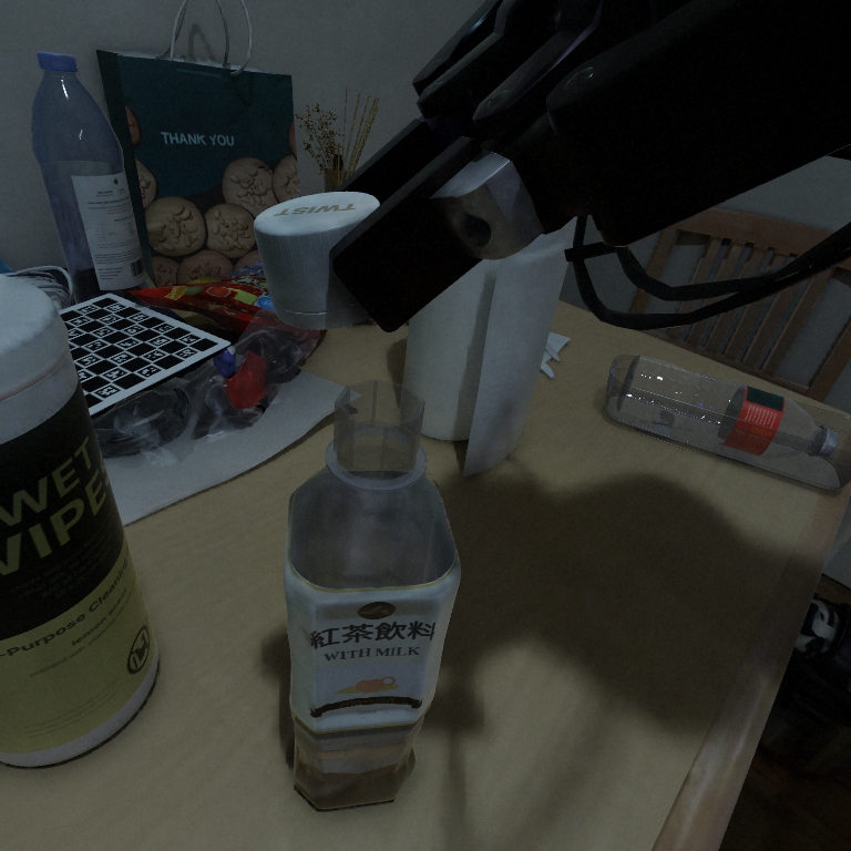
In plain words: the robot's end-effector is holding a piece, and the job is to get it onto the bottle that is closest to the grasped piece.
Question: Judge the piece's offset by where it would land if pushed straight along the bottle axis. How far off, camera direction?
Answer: 3 mm too close to the camera.
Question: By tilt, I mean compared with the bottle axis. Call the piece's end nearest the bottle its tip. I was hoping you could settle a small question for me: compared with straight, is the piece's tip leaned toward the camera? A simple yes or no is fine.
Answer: No
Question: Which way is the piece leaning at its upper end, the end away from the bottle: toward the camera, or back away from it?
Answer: Toward the camera
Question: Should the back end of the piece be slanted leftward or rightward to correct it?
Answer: It should be slanted rightward.
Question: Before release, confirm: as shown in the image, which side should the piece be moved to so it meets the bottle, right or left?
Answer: Right
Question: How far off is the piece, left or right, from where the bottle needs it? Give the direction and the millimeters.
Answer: 13 mm left
